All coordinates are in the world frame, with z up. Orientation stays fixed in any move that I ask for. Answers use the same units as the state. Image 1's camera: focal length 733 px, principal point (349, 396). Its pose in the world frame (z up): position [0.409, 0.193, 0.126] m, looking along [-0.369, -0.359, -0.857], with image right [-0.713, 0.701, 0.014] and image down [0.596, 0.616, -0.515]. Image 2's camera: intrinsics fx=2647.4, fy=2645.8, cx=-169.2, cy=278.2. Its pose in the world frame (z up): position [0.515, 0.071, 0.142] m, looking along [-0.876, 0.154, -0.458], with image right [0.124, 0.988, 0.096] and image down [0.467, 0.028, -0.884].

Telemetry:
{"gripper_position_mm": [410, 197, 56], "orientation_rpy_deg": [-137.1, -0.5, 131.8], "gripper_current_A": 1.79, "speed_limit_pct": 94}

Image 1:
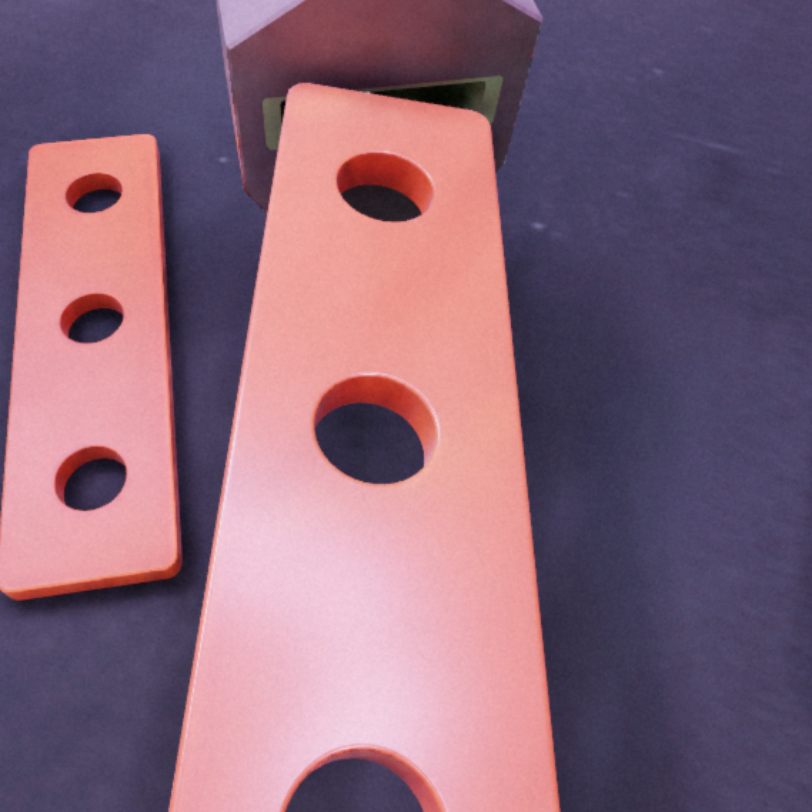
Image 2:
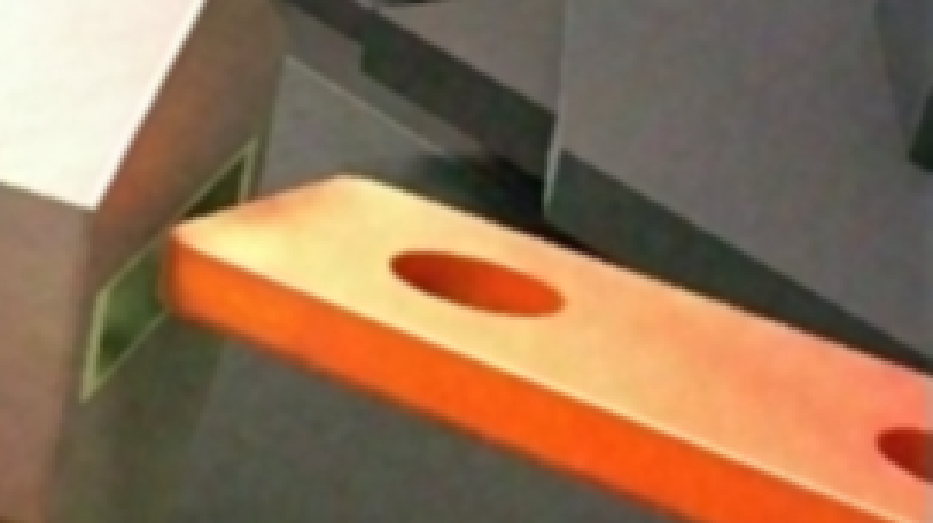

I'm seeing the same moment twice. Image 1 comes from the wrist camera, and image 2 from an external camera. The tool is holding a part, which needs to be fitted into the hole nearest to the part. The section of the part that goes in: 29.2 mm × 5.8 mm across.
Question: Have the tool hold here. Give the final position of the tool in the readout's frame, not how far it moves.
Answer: [410, 197, 56]

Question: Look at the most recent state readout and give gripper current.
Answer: 1.79 A
